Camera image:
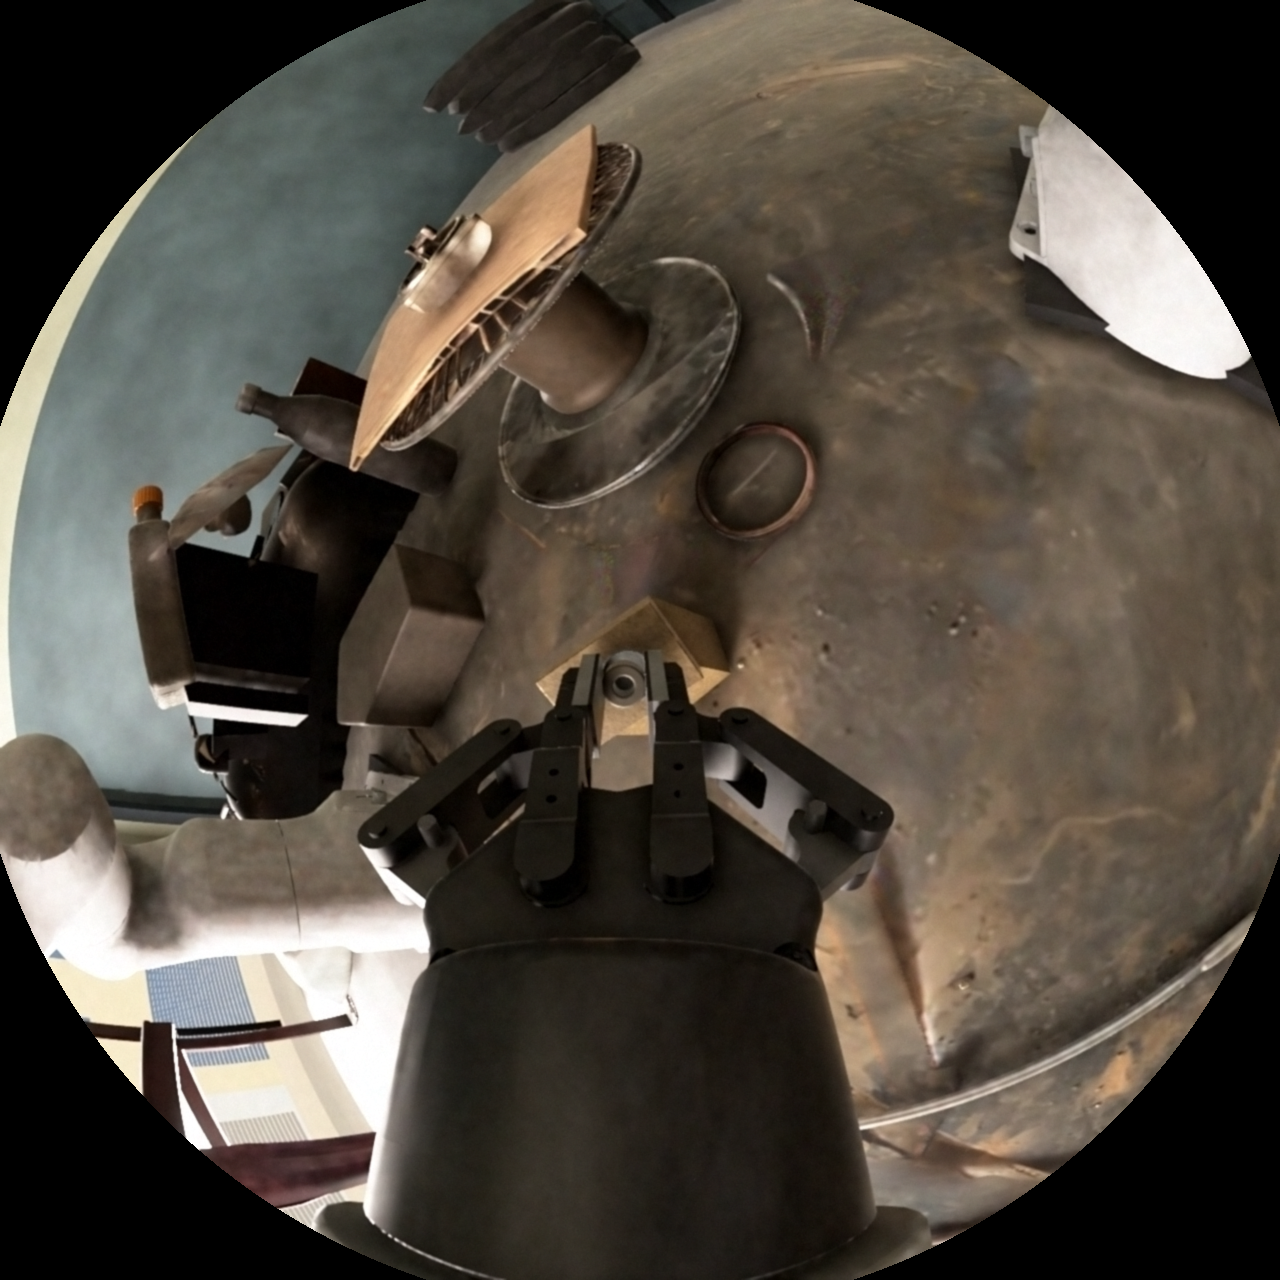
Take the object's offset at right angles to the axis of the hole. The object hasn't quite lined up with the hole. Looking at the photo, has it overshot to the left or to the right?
It has overshot to the left.

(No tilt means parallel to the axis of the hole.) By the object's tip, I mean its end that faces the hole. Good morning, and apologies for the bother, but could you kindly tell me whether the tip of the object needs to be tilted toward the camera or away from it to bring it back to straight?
Toward

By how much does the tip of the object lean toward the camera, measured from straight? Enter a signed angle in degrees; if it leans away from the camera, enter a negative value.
-7.5°
